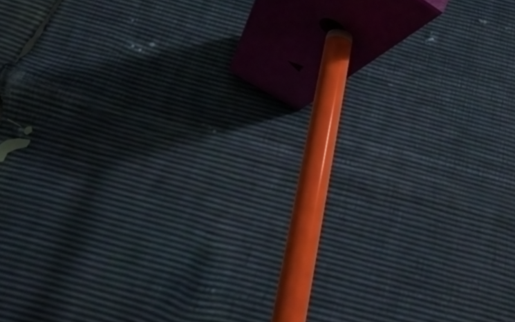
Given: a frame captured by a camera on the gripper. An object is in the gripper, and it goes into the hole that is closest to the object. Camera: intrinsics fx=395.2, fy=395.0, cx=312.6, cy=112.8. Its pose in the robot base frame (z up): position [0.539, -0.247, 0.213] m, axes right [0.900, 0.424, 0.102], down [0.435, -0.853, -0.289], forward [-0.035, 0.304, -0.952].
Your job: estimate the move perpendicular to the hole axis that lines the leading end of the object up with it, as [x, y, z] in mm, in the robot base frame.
[-3.5, 0.0, -2.2]

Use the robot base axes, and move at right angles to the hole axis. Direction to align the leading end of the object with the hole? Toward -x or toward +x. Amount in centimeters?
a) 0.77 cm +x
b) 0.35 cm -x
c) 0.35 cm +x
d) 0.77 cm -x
b

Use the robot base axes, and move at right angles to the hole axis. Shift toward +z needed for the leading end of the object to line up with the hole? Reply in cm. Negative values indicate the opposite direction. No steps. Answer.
-0.22

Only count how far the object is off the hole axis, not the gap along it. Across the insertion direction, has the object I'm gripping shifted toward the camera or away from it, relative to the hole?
It has shifted toward the camera.

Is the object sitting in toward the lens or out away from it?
in

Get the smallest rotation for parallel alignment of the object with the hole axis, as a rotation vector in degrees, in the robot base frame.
[1, 0, -15]

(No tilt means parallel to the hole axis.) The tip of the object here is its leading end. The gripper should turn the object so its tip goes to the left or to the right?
So the tip goes to the right.

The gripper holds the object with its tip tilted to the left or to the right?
The tip is tilted to the left.

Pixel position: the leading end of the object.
(339, 36)

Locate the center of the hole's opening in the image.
(332, 27)

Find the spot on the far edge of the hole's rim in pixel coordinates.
(329, 34)

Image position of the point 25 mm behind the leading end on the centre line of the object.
(326, 109)

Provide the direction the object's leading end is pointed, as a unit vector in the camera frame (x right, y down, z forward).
[0.18, -0.93, 0.33]

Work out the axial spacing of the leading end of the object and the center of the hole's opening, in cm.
0.27 cm

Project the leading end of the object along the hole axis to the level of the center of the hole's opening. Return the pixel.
(343, 29)

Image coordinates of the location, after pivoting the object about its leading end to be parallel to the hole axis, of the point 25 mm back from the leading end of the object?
(305, 102)

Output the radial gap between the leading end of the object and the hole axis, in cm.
0.41 cm
